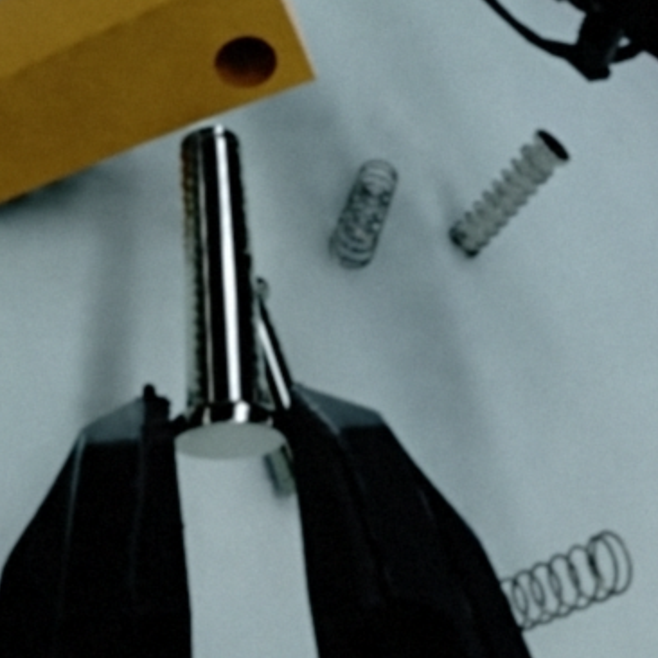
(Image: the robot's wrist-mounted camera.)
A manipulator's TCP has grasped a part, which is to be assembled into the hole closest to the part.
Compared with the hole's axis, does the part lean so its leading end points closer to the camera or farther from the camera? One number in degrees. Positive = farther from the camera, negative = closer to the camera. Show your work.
If it were straight, the part would be seen about 40° from end-on
It's seen about 46° from end-on
Its back end leans 46 - 40 = 6° farther from the camera, so its leading end points closer to the camera
=> -6

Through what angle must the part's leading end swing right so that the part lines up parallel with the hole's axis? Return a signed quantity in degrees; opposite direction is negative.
-1
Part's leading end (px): [210, 146]
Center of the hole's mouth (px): [245, 63]
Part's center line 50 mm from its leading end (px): [225, 392]
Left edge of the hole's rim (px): [214, 67]
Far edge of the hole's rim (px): [248, 88]

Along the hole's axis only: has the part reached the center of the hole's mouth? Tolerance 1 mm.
No
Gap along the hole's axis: 27.0 mm
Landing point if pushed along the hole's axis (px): [203, 67]
